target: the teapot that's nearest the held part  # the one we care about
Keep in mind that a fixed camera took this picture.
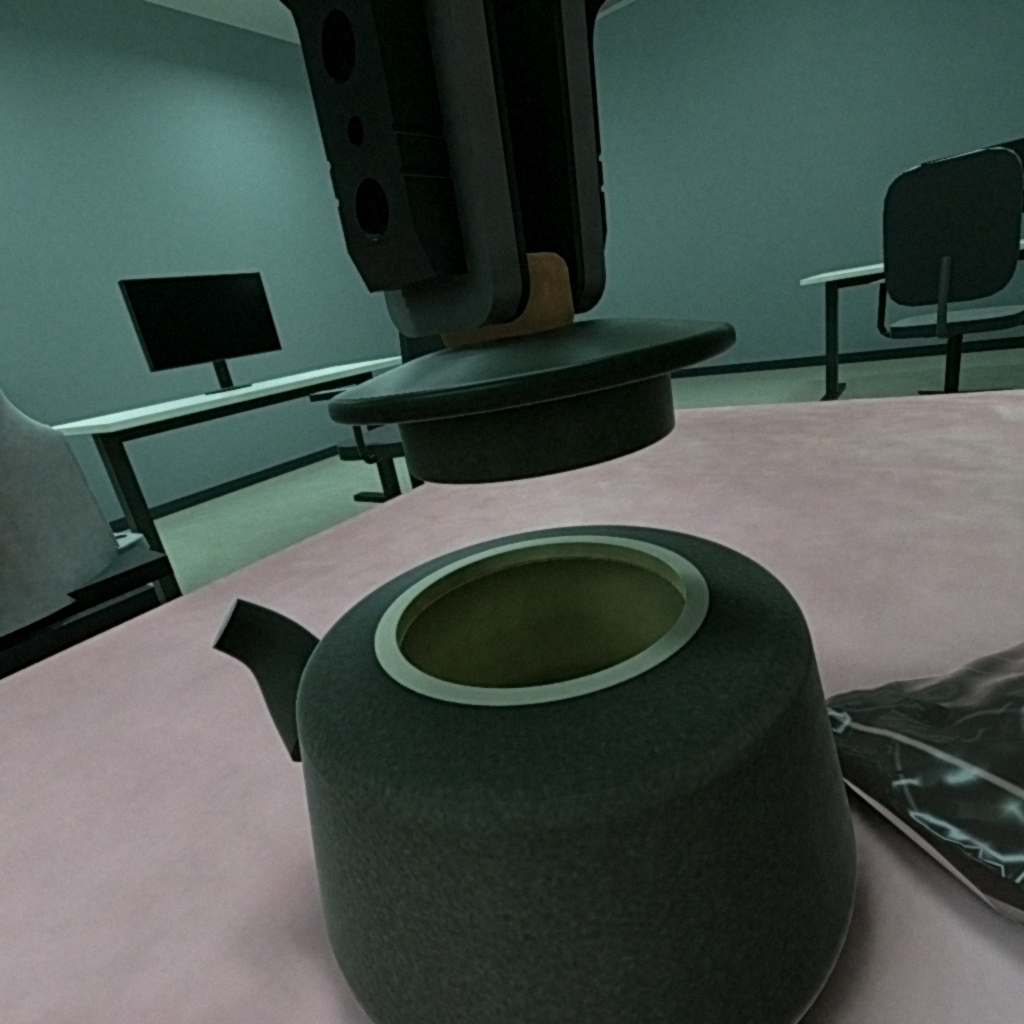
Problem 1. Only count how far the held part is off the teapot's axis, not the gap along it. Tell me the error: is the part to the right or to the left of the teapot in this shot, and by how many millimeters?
To the right, 4.8 millimeters

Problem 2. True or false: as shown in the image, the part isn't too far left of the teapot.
True

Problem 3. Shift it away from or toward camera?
Away
